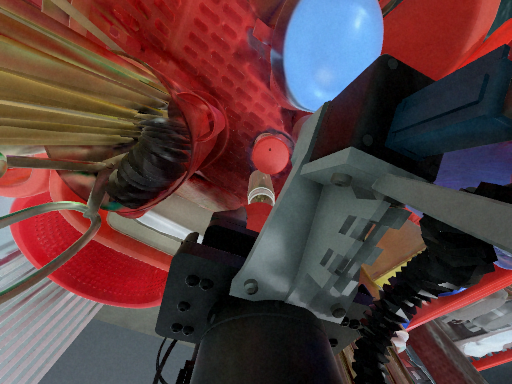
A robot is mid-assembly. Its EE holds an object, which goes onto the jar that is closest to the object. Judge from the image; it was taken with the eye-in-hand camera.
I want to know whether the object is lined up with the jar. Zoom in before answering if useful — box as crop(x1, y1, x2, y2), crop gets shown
crop(210, 160, 310, 260)
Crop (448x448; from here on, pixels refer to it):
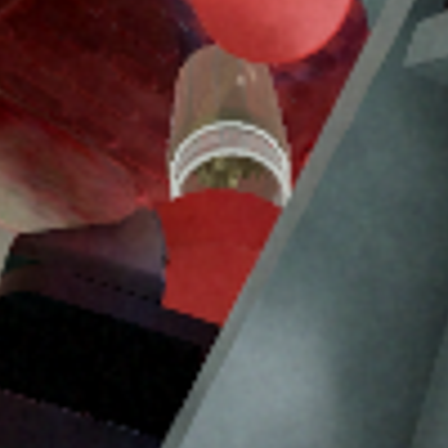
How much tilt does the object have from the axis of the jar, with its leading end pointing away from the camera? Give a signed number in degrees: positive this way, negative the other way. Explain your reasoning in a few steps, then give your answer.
Leading end at x=224, y=253
10 mm back along its center line: x=221, y=283
If it were straight, that would be at x=225, y=276
The difference has a component of 6.7 px further from the camera
At about 3.43 px/mm, that's 6.7 / 3.43 = 2.0 mm
Its tail end leans asin(2.0 / 10) = 12° that way, so its leading end points nearer to the camera
Final answer: -12
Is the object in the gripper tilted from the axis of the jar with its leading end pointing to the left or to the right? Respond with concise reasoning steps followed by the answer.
Leading end at x=224, y=253
10 mm back along its center line: x=221, y=283
If it were straight, that would be at x=225, y=276
The difference has a component of 4.5 px to the left
At about 4.16 px/mm, that's 4.5 / 4.16 = 1.1 mm
Its tail end leans asin(1.1 / 10) = 6° that way, so its leading end points to the right
Final answer: Right
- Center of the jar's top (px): x=231, y=203
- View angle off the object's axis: 46°
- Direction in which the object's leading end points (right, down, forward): [0.10, -0.59, 0.80]
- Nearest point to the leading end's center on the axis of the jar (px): x=234, y=255
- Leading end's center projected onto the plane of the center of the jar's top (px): x=222, y=201
